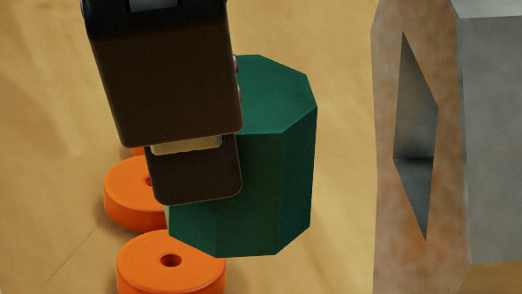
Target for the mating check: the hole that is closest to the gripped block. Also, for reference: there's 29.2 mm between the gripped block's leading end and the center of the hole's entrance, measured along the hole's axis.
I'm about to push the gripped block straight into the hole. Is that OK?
Not yet. Twist the gripped block 2° anticlockwise, as seen from its back end. Shift the gripped block 2.6 mm toward the top of the picture and 3.0 mm further from the camera. Then slide it straight in.
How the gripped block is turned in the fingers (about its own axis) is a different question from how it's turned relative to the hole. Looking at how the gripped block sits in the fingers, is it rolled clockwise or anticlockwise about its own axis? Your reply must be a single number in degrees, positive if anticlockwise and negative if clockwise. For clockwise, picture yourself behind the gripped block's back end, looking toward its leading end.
+9
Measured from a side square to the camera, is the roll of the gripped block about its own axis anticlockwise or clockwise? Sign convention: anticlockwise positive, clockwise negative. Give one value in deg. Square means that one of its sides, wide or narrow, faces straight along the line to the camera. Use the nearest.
-35
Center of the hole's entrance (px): [414, 135]
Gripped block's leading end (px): [308, 151]
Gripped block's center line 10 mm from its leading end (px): [270, 153]
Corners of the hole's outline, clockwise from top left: [402, 30], [438, 107], [425, 242], [392, 159]
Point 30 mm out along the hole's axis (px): [303, 142]
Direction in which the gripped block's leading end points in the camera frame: [0.98, -0.06, 0.19]
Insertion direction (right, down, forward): [0.98, -0.07, 0.18]
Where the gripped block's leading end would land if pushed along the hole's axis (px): [417, 144]
